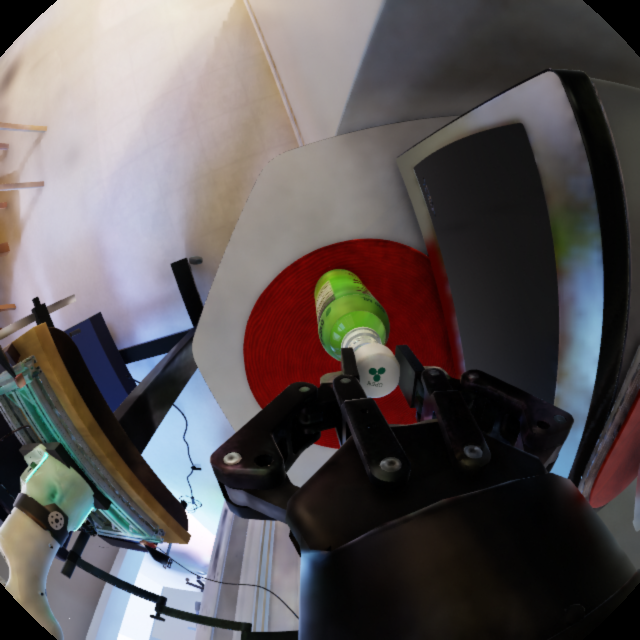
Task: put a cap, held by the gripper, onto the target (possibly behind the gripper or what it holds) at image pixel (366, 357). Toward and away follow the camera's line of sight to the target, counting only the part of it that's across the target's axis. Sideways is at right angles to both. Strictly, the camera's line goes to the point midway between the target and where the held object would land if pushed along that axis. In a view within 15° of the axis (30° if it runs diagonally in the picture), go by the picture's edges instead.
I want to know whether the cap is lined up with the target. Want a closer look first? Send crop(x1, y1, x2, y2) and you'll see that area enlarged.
crop(300, 290, 410, 400)
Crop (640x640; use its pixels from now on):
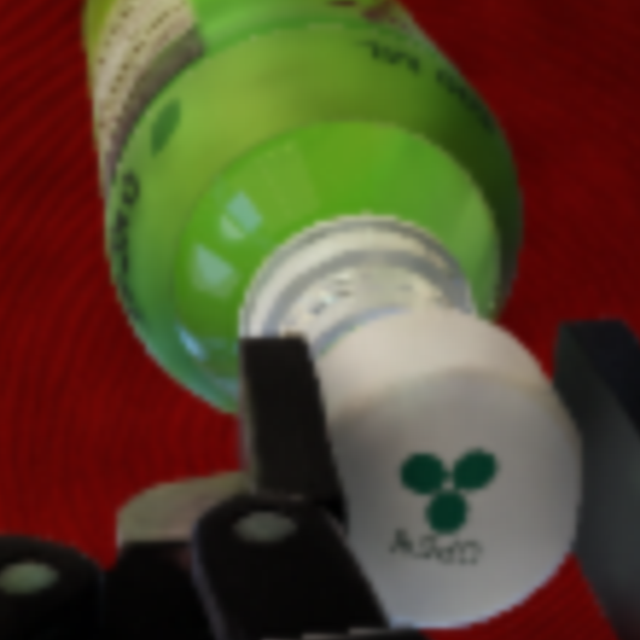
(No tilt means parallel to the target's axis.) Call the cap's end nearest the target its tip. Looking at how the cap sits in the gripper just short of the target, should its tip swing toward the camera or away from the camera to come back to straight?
Its tip should swing 6° toward the camera.
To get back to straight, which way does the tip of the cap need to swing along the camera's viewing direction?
Toward the camera
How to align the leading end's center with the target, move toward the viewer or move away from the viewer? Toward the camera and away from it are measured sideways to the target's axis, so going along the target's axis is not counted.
Away
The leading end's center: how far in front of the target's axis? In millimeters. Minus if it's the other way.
+9
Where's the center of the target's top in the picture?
(385, 395)
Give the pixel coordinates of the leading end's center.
(419, 435)
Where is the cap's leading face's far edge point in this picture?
(465, 545)
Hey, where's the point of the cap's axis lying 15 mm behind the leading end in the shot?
(444, 494)
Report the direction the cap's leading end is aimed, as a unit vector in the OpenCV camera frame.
[0.00, -0.25, 0.97]
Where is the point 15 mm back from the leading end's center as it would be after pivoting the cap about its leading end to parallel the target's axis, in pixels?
(449, 505)
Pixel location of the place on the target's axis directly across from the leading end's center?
(430, 505)
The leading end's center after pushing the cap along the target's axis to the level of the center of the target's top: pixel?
(374, 331)
